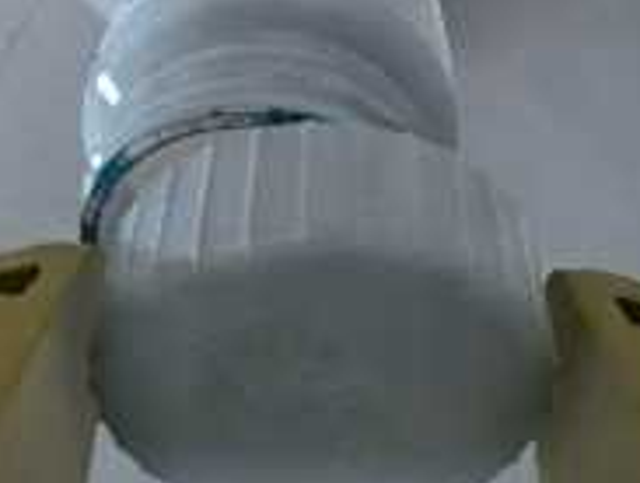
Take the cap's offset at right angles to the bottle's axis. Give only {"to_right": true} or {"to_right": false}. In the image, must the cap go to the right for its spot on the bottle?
{"to_right": false}
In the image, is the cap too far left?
No
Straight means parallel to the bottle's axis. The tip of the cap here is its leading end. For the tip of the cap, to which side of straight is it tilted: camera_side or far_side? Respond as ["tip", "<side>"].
["tip", "camera_side"]
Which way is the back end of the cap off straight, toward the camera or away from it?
Away from the camera, by 2.5°.
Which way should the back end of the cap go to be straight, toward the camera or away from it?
Toward the camera, by 2.5°.
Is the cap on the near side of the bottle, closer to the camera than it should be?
No
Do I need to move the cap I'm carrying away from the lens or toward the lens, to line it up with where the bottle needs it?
I need to move it toward the lens.
